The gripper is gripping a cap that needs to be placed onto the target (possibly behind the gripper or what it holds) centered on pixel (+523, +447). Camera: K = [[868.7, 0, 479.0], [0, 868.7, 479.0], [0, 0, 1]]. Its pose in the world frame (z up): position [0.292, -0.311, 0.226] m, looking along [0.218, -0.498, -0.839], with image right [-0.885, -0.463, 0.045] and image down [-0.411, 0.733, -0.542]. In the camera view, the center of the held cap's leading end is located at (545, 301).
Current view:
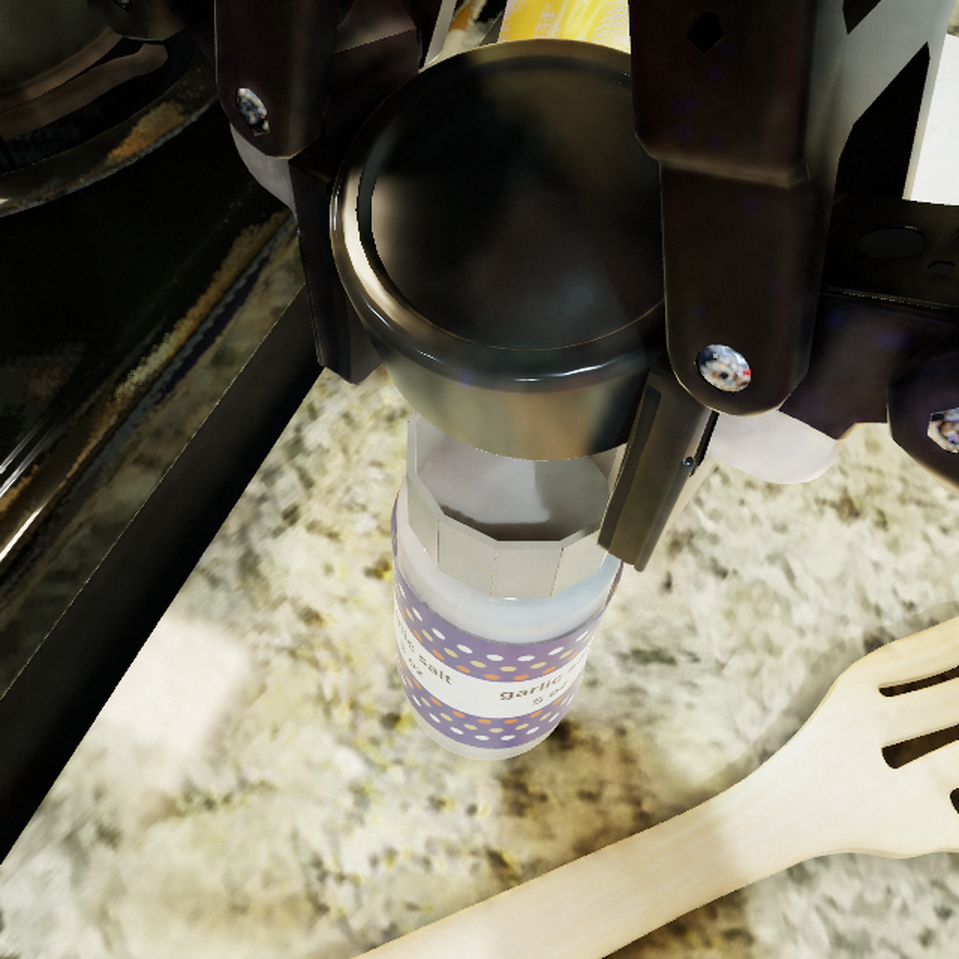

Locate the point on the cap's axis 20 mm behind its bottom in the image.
(535, 199)
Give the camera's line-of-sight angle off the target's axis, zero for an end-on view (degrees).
35.4 degrees
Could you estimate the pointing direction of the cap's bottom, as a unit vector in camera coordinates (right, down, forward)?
[0.12, 0.36, 0.93]
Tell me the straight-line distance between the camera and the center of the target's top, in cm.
14.4 cm
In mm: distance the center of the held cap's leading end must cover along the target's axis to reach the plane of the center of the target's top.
36.4 mm
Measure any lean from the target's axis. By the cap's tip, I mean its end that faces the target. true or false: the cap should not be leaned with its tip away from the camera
true
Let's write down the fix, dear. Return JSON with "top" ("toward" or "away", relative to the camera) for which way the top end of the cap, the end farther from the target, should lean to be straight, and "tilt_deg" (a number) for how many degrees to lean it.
{"top": "away", "tilt_deg": 13.2}
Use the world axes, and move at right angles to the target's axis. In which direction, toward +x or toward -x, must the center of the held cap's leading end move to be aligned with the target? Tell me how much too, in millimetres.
+x, 0.9 mm
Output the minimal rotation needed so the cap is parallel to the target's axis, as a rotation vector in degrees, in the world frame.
[15, -3, 0]
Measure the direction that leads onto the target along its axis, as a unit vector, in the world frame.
[0.00, 0.00, -1.00]
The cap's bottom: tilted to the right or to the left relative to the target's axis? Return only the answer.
Right
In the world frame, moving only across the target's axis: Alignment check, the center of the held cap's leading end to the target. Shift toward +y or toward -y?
-y
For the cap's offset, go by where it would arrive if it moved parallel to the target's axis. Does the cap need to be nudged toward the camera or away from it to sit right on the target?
Away from it
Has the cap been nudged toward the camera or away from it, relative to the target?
Toward it
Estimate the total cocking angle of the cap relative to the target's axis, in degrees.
15.3 degrees
